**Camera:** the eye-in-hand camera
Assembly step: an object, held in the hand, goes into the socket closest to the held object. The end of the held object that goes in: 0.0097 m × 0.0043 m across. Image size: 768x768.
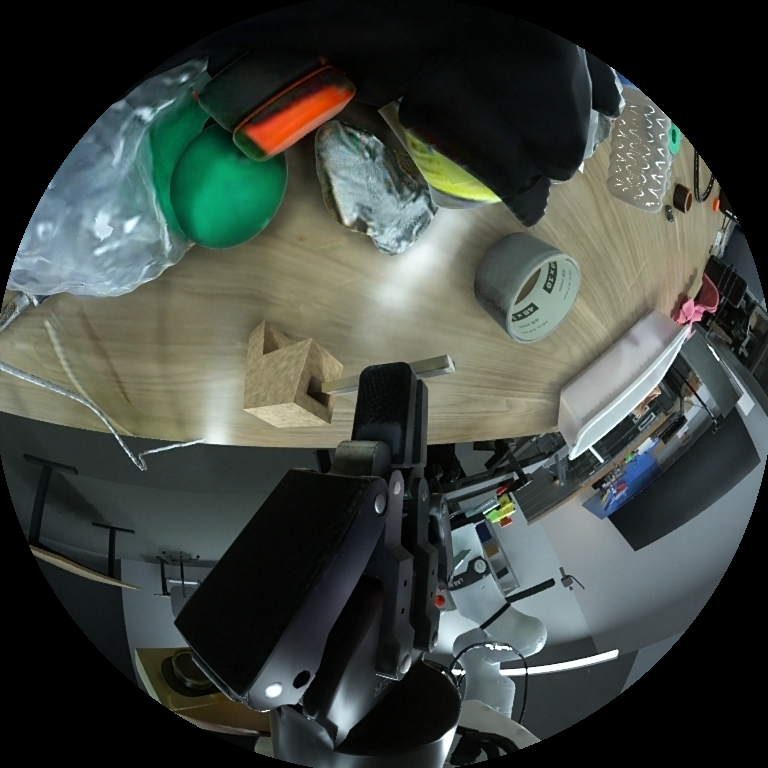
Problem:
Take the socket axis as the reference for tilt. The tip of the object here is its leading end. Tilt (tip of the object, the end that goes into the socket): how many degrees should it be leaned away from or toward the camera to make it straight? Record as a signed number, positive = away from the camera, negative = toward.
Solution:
3°

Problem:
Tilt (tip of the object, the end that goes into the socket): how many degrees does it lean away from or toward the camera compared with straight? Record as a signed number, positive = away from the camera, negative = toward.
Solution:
-3°

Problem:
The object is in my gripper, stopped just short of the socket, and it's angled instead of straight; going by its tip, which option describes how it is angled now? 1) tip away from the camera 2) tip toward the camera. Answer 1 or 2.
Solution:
2

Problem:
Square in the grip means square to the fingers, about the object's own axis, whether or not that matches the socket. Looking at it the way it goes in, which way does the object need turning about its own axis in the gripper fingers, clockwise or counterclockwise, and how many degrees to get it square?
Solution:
12° clockwise

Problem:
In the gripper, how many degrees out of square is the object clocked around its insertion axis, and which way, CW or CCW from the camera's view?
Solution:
12° CCW

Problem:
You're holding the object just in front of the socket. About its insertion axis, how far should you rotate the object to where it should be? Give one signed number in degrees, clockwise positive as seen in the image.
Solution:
+16°

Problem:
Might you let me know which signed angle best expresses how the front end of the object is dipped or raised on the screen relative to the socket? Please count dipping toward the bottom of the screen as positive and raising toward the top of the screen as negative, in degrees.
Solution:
+2°

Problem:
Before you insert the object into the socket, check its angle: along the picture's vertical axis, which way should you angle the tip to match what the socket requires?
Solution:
Up
